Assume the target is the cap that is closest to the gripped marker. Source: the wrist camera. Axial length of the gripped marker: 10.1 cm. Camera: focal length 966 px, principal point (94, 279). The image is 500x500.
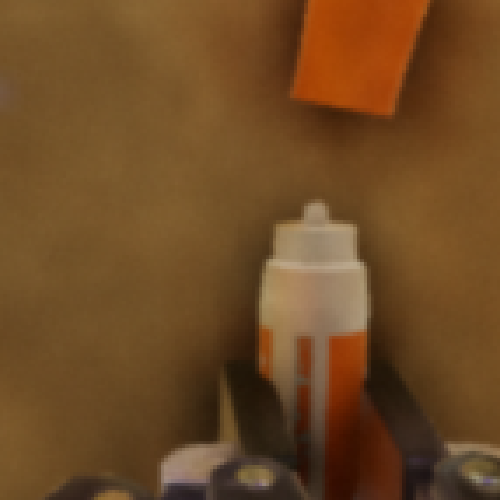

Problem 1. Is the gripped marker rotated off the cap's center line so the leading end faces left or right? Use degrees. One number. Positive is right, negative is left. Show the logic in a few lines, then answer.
Leading end at (316, 201)
30 mm back along its center line: (310, 383)
If it were straight, that would be at (273, 376)
The difference has a component of 37.4 px right
At about 6.17 px/mm, that's 37.4 / 6.17 = 6.1 mm
Its rear end leans asin(6.1 / 30) = 12° that way, so its leading end points left
Answer: -12

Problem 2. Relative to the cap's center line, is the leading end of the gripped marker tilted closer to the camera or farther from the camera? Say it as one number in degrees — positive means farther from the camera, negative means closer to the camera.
1

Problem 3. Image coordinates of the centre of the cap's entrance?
(340, 107)

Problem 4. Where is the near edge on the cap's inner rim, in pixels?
(340, 107)

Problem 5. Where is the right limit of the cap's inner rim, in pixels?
(386, 116)

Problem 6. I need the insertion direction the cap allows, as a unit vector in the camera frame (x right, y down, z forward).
[0.18, -0.96, -0.23]

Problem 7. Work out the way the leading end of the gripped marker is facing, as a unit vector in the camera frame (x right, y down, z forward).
[-0.01, -0.98, -0.17]

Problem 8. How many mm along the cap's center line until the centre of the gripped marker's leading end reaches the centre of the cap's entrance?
15.2 mm

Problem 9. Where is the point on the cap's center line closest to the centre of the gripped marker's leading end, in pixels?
(317, 203)

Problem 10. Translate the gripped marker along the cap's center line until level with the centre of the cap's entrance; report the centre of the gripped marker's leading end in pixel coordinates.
(339, 106)
